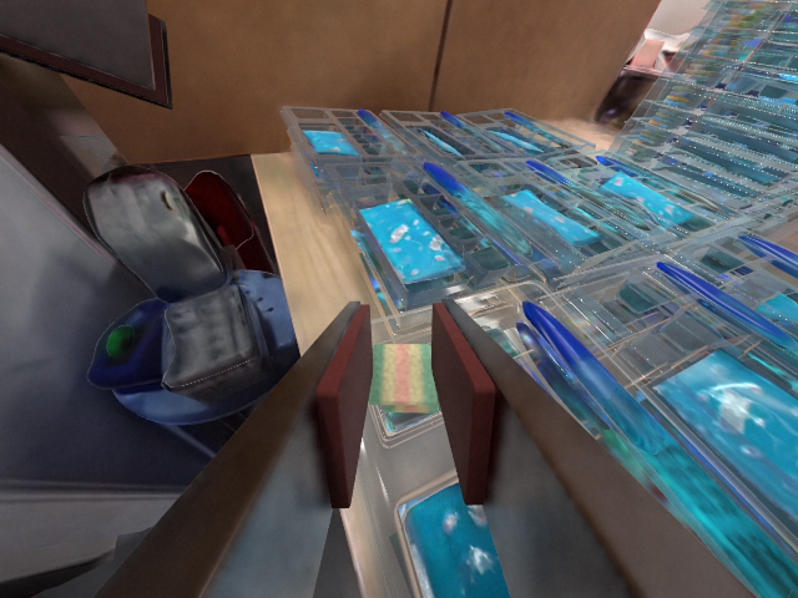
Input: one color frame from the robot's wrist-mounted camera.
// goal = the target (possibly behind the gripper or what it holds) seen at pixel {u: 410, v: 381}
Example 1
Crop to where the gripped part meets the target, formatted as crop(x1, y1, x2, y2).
crop(300, 290, 470, 460)
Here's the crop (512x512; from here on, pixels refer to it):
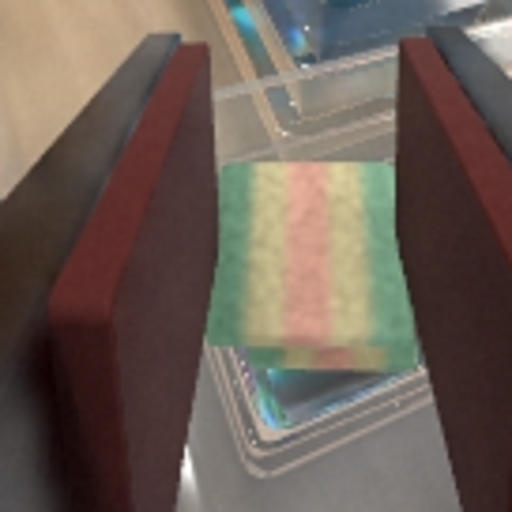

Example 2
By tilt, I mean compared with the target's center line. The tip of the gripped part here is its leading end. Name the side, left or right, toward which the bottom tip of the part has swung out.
right

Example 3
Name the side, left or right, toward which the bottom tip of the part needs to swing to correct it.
left

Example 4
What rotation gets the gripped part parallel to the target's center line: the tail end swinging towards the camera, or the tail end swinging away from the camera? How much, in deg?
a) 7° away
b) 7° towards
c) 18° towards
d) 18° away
b

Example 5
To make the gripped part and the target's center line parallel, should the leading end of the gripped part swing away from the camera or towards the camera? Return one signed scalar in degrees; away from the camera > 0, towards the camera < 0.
7

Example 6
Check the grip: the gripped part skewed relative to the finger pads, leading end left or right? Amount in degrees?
Unclear from this view: probably between 11° left and 23° right. A closer look or another angle would help.

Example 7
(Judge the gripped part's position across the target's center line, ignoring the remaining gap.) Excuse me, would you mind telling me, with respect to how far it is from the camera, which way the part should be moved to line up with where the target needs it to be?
Farther from the camera

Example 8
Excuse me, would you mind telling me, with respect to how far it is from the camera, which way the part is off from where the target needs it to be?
Too near the camera

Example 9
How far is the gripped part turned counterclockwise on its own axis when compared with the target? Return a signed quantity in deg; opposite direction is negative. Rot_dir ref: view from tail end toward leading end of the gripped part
-1

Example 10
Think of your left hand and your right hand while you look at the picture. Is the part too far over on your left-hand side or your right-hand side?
It's too far over on the left-hand side.

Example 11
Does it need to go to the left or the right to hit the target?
right
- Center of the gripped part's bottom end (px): [307, 253]
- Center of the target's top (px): [331, 275]
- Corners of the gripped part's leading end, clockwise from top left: [222, 174], [392, 174], [412, 349], [203, 349]
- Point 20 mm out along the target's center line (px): [357, 205]
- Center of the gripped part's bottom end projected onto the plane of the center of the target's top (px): [294, 297]
